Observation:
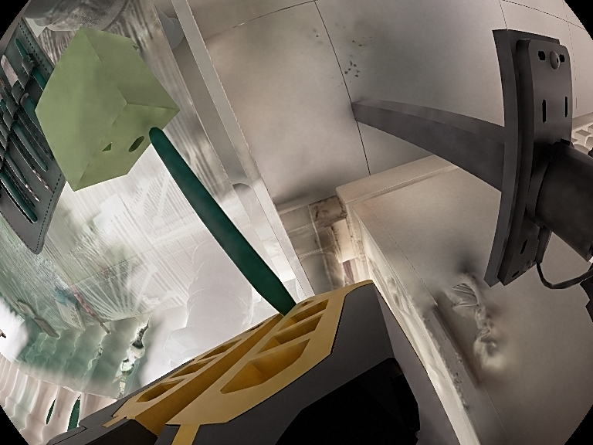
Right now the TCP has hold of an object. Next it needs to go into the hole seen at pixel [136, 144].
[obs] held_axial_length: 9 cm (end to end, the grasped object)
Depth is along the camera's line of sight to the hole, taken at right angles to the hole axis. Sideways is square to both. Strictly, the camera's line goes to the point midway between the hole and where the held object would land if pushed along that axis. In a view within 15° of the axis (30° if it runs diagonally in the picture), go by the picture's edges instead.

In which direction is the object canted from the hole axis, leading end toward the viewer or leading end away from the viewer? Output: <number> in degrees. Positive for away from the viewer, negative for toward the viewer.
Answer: 4

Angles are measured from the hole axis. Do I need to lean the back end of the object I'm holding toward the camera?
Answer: No.

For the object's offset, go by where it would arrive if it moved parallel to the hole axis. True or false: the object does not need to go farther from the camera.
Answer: False

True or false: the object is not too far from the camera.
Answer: True

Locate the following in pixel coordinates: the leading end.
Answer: (152, 129)

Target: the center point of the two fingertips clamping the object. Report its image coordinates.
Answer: (301, 318)

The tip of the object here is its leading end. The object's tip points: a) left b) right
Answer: b

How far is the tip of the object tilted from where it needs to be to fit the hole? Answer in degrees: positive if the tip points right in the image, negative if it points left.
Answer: +3°

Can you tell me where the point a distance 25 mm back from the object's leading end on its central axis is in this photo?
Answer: (193, 189)

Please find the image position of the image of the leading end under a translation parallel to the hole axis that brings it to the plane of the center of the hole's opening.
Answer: (148, 124)

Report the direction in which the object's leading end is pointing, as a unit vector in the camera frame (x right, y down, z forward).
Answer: [-0.59, -0.79, -0.17]
